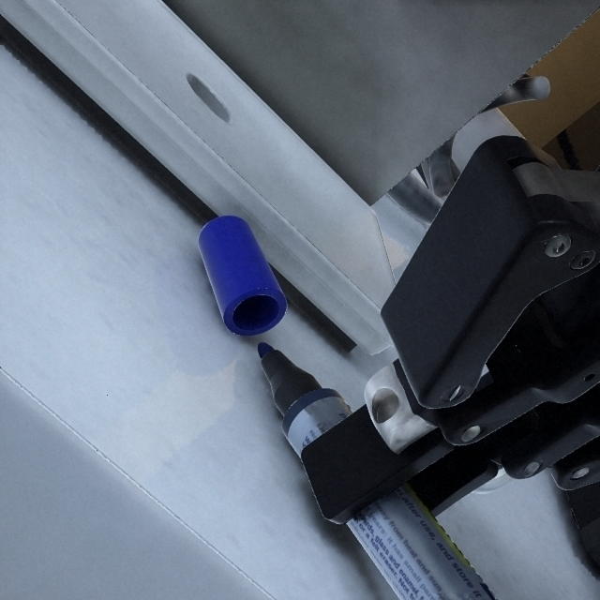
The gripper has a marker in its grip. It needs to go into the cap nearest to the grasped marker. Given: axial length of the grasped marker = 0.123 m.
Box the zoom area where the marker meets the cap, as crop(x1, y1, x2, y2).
crop(180, 270, 340, 430)
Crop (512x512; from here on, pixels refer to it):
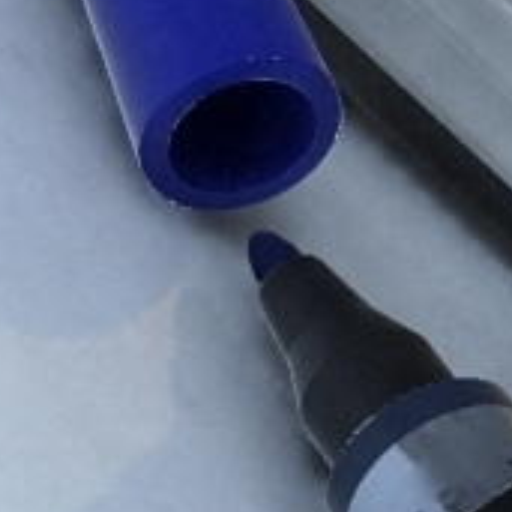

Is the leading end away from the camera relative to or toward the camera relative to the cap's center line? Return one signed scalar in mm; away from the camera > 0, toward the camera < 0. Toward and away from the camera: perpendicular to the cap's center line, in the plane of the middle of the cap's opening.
+8

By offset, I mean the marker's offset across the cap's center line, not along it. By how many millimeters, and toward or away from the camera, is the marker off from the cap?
8 mm away from the camera.
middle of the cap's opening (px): [242, 136]
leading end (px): [255, 235]
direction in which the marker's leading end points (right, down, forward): [-0.48, -0.60, 0.65]
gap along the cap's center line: 4 mm
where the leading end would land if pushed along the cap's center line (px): [242, 202]
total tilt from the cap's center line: 11°
